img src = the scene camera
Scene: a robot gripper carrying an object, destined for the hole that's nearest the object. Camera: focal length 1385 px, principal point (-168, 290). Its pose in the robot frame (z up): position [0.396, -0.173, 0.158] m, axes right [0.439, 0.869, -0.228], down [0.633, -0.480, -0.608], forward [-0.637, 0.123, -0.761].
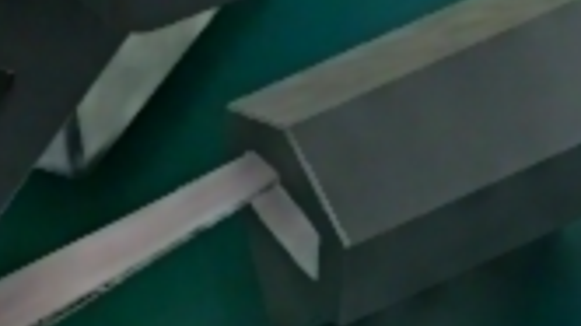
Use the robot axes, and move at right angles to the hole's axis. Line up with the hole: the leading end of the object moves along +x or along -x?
+x

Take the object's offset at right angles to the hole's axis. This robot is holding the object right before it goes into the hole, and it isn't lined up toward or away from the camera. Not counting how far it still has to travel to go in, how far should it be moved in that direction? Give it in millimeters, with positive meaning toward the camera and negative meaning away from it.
-3.2 mm

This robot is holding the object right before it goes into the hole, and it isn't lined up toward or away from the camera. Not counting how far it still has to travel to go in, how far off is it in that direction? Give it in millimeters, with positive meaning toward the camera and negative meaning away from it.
+3.2 mm

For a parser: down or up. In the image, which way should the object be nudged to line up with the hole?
down

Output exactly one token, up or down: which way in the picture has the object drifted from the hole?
up

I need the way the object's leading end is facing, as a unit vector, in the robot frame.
[0.03, 1.00, 0.03]

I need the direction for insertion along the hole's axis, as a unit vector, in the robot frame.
[0.12, 0.99, 0.00]

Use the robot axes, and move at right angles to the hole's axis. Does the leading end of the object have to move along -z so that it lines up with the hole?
yes

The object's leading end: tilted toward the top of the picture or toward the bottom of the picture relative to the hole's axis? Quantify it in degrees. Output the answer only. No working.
up, 5 degrees

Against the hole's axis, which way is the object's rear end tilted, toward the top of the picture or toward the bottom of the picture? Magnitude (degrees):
down, 5 degrees
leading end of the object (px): (266, 167)
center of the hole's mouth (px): (280, 215)
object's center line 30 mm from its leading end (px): (44, 292)
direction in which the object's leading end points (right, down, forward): [0.87, -0.48, 0.08]
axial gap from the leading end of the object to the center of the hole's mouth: 0.3 mm
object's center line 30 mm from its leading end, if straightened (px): (31, 271)
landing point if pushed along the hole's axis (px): (269, 165)
